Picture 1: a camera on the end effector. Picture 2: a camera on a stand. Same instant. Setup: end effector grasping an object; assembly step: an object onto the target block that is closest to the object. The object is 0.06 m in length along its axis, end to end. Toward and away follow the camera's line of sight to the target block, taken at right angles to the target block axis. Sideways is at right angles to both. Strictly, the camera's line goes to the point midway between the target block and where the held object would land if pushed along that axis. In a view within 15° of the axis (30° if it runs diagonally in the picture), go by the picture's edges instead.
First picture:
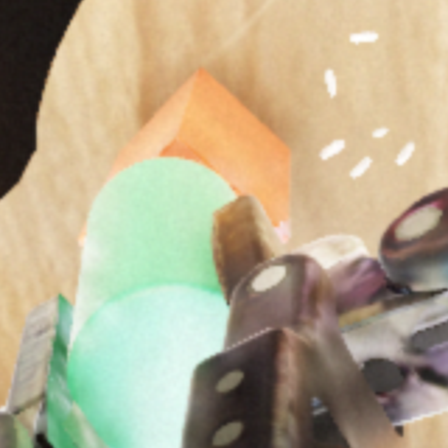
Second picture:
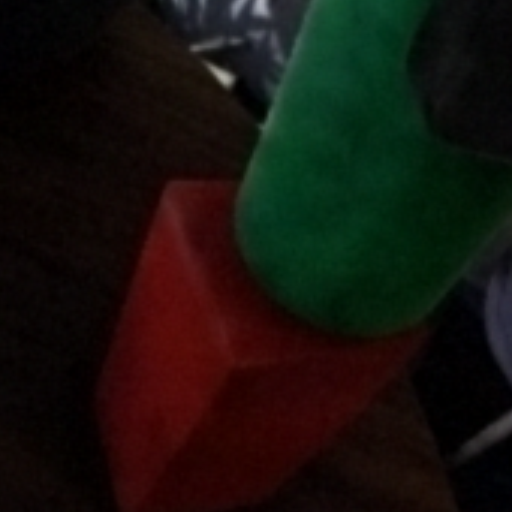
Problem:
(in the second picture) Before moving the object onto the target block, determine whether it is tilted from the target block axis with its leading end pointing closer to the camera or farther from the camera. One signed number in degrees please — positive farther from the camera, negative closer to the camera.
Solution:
+7

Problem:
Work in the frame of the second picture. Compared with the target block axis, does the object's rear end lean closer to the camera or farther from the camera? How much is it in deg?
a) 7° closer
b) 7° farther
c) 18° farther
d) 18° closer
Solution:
a

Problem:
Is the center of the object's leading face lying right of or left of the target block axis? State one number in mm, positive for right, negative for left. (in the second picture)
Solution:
+3

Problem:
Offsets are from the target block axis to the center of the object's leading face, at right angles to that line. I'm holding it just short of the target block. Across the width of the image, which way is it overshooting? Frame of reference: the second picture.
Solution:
To the right.

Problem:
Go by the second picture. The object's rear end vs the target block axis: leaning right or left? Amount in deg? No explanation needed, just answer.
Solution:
Left, 1°
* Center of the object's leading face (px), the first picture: (165, 230)
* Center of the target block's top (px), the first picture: (182, 240)
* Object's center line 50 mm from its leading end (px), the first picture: (173, 352)
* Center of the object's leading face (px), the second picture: (341, 239)
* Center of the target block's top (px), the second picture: (299, 257)
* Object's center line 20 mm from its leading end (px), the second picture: (407, 123)
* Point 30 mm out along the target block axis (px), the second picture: (408, 62)
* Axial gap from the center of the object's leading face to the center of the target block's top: 4 mm
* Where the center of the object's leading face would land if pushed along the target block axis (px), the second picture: (329, 259)
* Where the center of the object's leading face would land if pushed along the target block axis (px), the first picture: (167, 223)

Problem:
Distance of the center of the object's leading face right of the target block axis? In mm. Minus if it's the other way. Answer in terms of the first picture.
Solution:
-3
